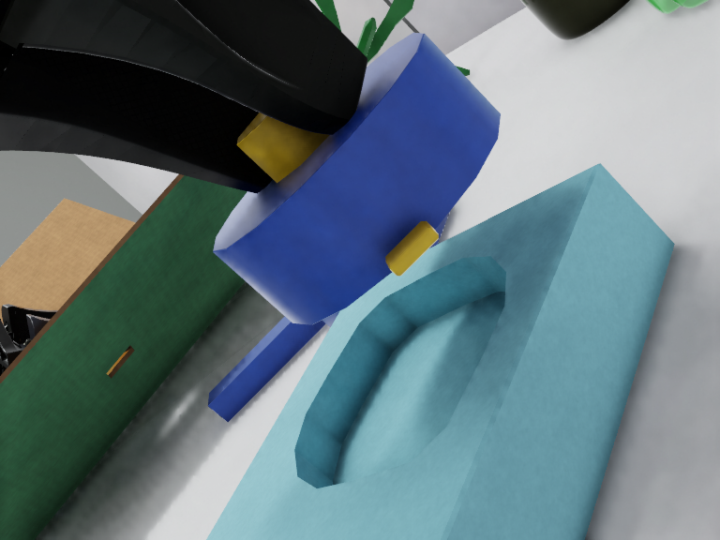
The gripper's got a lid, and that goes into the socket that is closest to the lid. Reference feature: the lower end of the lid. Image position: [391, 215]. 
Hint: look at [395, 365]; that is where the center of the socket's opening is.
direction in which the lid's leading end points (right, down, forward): [0.71, 0.66, 0.26]
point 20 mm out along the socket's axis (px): [338, 314]
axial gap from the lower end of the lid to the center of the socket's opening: 0.0262 m
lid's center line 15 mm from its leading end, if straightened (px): [348, 173]
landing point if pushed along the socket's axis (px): [463, 284]
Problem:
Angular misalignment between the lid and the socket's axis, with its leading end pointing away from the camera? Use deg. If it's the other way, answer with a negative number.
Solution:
-1
